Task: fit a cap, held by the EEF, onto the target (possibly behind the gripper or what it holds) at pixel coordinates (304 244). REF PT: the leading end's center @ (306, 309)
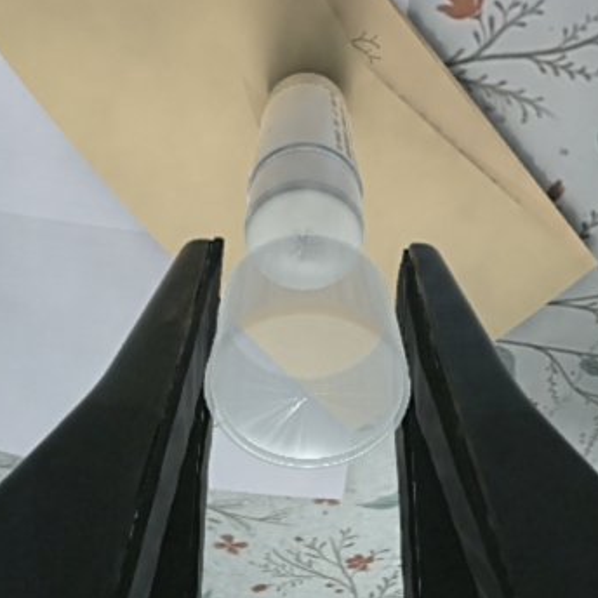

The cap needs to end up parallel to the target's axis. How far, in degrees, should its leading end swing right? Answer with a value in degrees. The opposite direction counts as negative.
0.2

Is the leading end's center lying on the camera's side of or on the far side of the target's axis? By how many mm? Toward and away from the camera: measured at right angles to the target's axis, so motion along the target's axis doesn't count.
camera's side, 2.1 mm

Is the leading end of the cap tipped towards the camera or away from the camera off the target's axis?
away

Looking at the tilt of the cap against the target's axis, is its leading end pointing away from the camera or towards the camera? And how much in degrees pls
away, 5.6 degrees
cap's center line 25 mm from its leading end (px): (307, 395)
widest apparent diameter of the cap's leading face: 170 px
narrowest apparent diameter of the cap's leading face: 147 px
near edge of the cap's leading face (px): (307, 232)
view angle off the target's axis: 26.4 degrees
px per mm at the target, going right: 5.3
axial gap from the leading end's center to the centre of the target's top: 27.3 mm
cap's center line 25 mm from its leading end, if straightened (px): (306, 410)
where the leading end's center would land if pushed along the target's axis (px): (306, 234)
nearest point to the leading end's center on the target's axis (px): (303, 321)
